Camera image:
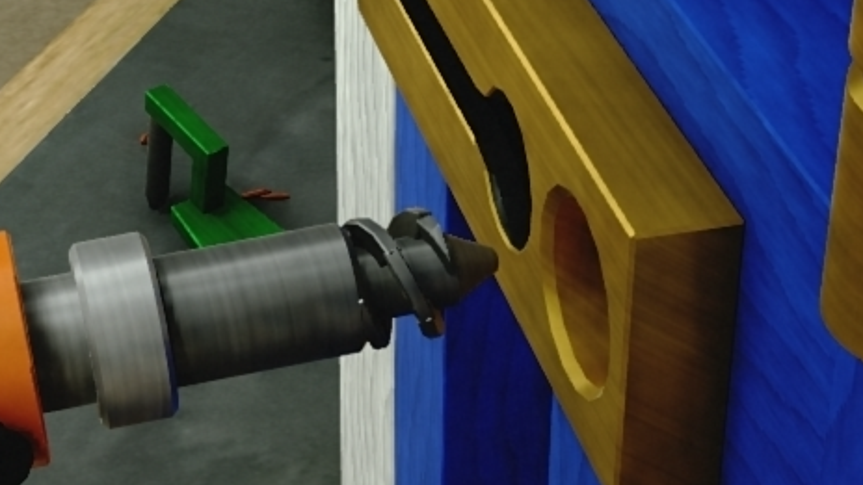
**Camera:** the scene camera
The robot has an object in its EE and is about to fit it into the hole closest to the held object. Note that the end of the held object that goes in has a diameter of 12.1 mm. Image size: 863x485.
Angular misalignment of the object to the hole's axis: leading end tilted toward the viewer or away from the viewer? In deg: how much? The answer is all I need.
toward, 2 deg
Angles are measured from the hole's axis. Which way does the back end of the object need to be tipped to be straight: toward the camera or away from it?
The back end needs to be tipped toward the camera.
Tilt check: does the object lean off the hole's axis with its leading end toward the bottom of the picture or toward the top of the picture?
up
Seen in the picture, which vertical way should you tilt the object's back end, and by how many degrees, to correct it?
Up, 3°
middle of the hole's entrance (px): (577, 291)
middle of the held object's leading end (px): (497, 258)
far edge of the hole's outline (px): (550, 294)
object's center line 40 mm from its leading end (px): (65, 340)
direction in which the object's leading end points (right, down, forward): [0.98, -0.18, 0.05]
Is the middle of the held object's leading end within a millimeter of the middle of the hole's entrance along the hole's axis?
no
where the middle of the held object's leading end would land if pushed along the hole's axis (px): (570, 248)
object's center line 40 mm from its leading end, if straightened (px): (62, 318)
